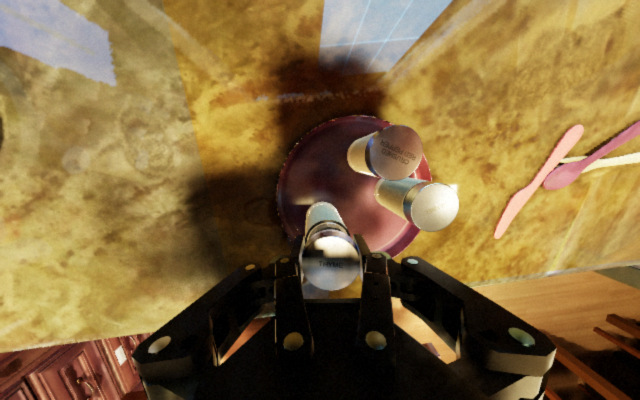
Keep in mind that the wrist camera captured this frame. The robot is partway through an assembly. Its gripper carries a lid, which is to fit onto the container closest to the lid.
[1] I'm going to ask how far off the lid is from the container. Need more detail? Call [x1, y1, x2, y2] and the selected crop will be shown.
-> [270, 200, 370, 300]
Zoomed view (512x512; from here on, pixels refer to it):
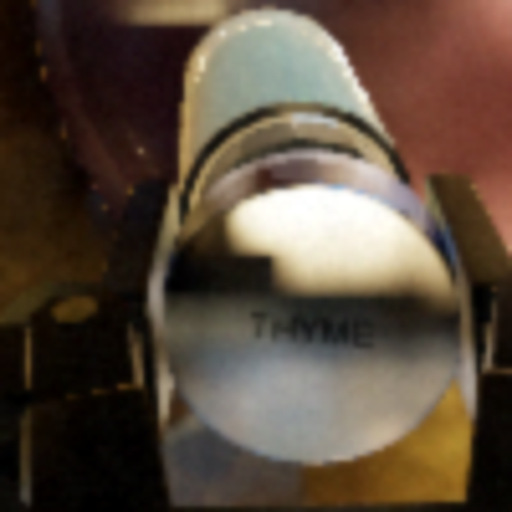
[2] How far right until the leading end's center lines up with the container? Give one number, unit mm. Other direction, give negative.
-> +1
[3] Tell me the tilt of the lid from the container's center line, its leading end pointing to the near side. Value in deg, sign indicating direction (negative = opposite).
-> -2
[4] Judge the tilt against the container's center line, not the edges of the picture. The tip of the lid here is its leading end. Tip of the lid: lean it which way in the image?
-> Left
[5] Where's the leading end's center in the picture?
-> [309, 285]
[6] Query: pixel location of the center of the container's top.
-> [302, 241]
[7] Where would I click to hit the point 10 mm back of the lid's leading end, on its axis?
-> [310, 319]
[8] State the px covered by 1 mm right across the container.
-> 5.8
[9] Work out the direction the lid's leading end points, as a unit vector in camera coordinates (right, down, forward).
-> [0.03, -0.19, 0.98]
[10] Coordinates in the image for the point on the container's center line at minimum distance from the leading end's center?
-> [314, 294]
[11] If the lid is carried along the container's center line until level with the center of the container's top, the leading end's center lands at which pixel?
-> [297, 233]
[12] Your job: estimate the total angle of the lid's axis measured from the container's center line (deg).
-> 5°
